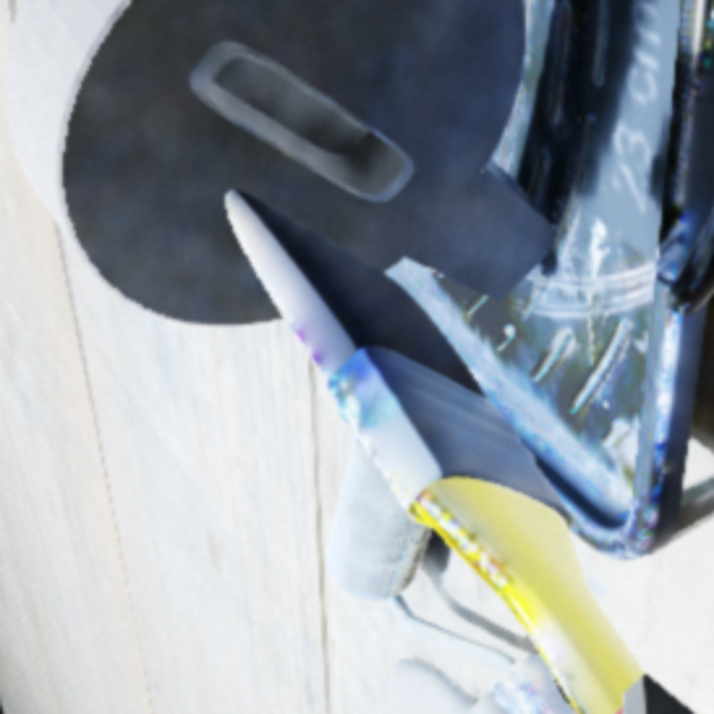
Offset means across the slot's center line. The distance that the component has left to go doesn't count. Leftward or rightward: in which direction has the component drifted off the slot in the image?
Leftward
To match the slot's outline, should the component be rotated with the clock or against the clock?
against
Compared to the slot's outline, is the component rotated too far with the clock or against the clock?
with
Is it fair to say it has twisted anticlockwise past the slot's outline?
No
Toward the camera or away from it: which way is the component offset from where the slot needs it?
Away
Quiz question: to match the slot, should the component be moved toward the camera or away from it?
Toward it
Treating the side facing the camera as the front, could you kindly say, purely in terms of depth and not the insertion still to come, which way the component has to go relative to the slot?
Toward the front
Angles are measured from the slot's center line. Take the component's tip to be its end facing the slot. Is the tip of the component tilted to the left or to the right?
The tip is tilted to the right.
